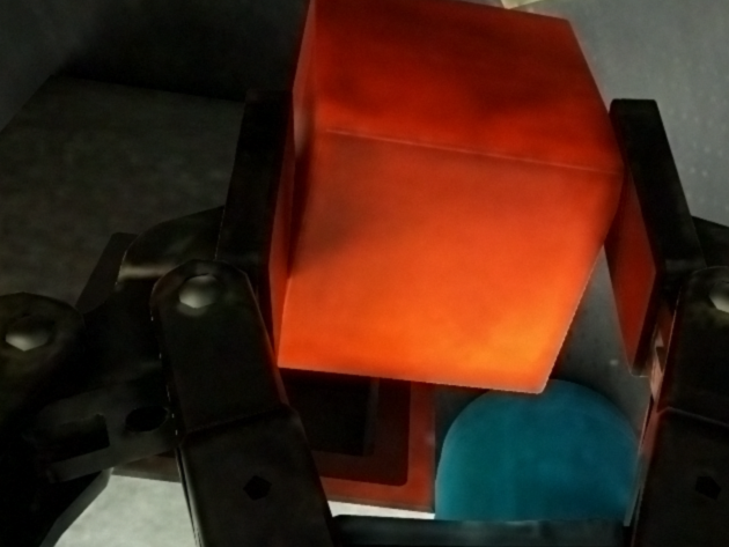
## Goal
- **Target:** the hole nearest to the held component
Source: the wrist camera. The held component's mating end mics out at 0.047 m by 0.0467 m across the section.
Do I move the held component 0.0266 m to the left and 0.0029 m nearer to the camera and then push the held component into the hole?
No. Swing the held component's back end 5° to the left and 8° further from the camera, pivoting on its leading end. Turn it 7° clockwise, as seen from its back end. Then make that move, and guide it straight in.
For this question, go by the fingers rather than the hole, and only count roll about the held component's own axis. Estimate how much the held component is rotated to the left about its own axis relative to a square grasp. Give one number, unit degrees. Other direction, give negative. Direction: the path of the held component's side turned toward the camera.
-4
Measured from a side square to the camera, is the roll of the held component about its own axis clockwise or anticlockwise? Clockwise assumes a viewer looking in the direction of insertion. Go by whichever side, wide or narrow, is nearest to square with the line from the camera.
Anticlockwise
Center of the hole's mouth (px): [240, 342]
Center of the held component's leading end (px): [397, 286]
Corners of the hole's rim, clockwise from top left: [135, 249], [386, 283], [373, 457], [51, 417]
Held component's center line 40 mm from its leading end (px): [453, 103]
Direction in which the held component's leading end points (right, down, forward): [-0.25, 0.83, 0.51]
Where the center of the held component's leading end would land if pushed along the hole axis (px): [386, 349]
